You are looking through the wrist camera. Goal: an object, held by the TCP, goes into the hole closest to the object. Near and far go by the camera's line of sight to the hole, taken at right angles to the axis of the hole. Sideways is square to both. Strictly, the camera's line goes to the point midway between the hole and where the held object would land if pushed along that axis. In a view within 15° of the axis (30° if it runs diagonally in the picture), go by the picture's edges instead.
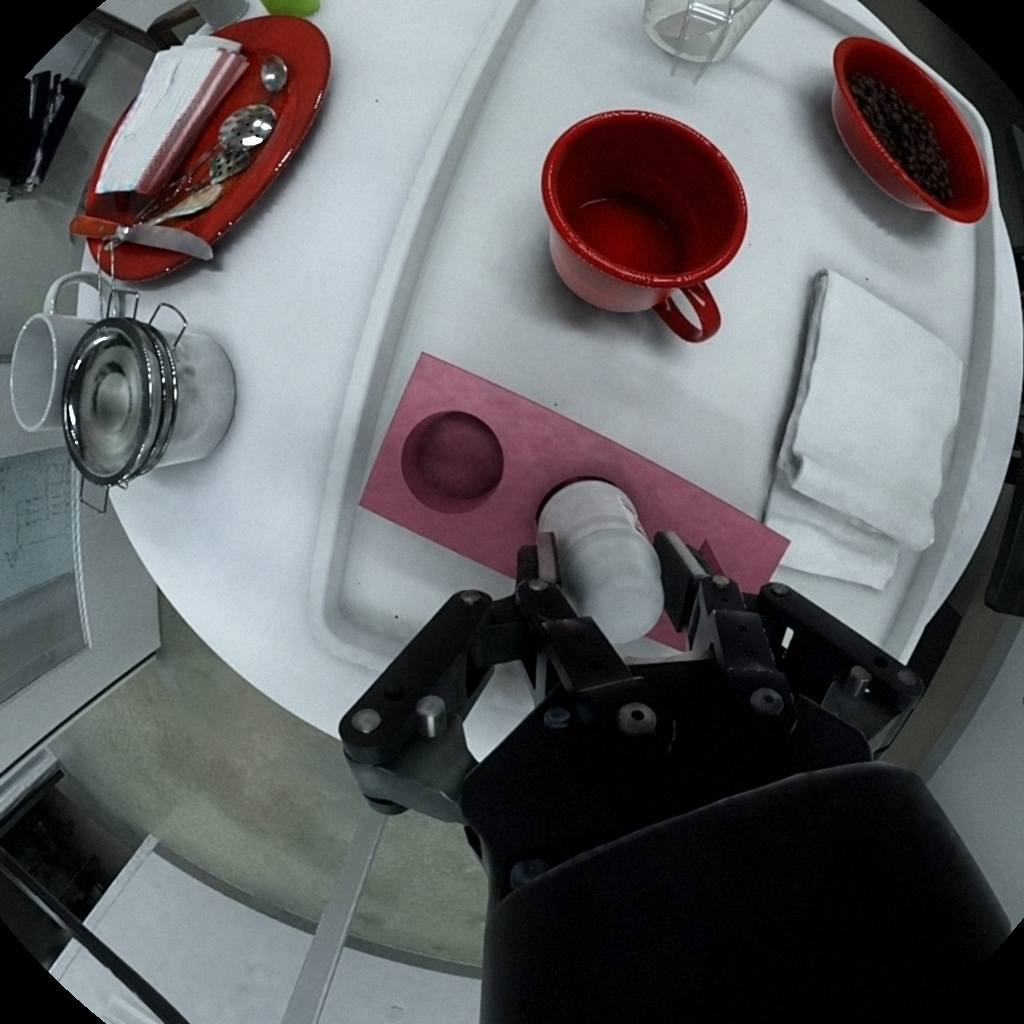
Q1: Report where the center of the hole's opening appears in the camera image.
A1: (585, 526)
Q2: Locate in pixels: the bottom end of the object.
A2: (588, 528)
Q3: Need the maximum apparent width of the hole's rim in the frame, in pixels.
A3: 103
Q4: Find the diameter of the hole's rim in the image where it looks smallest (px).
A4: 98
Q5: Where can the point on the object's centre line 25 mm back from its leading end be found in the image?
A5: (597, 551)
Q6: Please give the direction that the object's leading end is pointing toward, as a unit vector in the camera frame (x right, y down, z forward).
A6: [0.01, -0.33, 0.94]
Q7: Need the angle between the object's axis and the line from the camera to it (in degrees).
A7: 23.3
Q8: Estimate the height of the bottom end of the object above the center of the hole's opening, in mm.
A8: 6
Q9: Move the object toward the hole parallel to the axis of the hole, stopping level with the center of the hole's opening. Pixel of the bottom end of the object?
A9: (586, 525)
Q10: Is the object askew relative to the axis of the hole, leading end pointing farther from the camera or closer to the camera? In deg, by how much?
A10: 6.7° closer
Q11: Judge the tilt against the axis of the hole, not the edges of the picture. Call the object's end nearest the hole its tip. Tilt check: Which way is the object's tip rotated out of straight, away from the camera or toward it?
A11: The tip is rotated 6.7° toward the camera.
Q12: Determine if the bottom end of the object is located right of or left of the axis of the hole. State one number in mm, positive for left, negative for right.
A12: -1
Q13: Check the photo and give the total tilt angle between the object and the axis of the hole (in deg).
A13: 6.7
